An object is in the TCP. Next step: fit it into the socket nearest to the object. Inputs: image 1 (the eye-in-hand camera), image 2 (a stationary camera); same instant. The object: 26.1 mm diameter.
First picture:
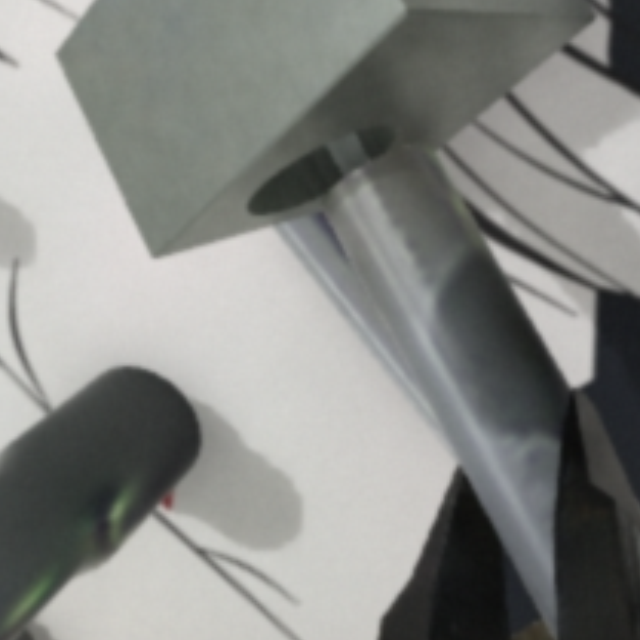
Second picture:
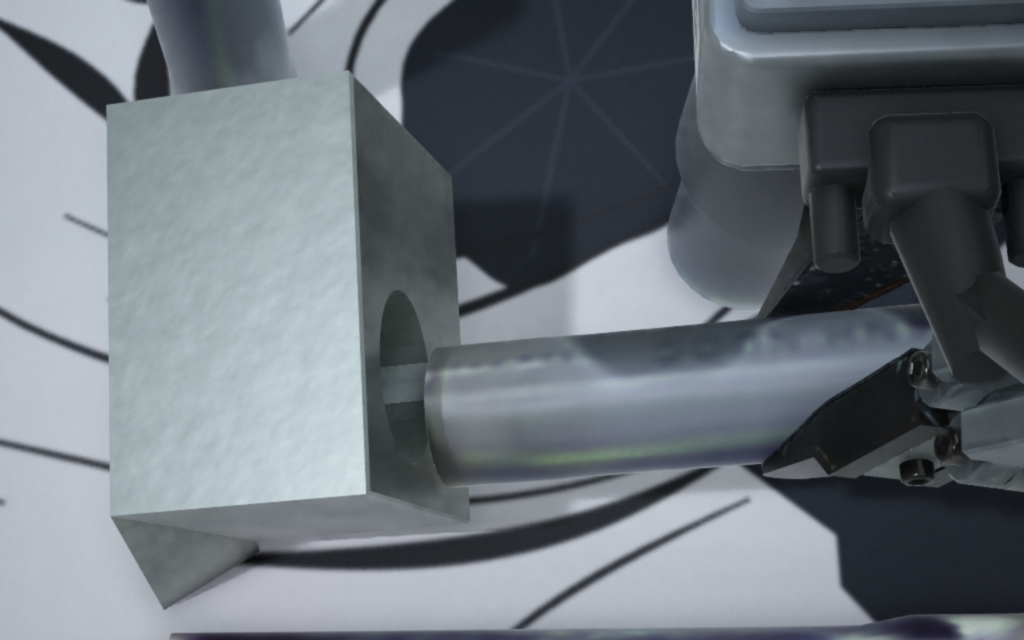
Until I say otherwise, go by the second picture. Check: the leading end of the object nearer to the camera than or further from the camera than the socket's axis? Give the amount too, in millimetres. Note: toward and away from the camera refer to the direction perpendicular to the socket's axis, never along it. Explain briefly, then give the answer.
The second picture: leading end at (443, 417), socket at (406, 377)
The first picture: leading end at (376, 174), socket at (325, 171)
Let g be the gap along the axis, d the offset away from the second picture's camera, and s the offset downward in the second picture
s ≈ 7.9 mm
In the second picture it looks 6.1 mm out along the axis: 0.96 g + 0.28 d = 6.1
In the first picture it looks 9.1 mm across the axis (right is positive): 0.79 d - 0.61 s = 9.1
Solving: g = 1.2 mm, d = 17.6 mm
So: 17.6 mm further
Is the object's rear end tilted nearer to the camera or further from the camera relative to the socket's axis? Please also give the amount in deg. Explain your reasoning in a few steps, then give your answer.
If it were straight, the object would be seen about 75° from end-on
It's seen about 75° from end-on
Its rear end leans 75 - 75 = 0°
So: 0°
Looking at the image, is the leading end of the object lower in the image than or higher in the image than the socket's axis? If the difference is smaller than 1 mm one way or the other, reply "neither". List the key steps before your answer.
Leading end at (443, 417), socket at (406, 377)
Gap along the axis ≈ 1.3 mm
Pushed straight in, it lands at (436, 417)
Its miss has a component of 43.5 px toward the bottom of the picture
Scale that way ≈ 5.53 px/mm
Offset = 43.5 / 5.53 = 7.9 mm
So: Lower
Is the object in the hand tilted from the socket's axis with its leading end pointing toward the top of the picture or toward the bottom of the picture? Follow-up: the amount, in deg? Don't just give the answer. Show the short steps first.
Leading end at (443, 417)
50 mm back along its center line: (711, 394)
If it were straight, that would be at (711, 391)
The difference has a component of 3.2 px toward the bottom of the picture
At about 5.57 px/mm, that's 3.2 / 5.57 = 0.6 mm
Its rear end leans asin(0.6 / 50) = 1° that way, so its leading end points toward the top of the picture
So: 1° up
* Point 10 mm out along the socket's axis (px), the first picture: (349, 216)
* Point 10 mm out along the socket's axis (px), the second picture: (461, 371)
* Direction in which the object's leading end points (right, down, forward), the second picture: [-0.97, 0.09, 0.21]
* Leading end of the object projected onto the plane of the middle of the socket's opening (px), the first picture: (373, 169)
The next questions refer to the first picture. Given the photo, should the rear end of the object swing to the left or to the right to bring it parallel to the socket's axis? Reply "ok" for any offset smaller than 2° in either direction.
ok
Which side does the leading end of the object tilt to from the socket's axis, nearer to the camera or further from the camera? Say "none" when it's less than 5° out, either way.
none
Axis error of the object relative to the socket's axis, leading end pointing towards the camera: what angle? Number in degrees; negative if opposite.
1
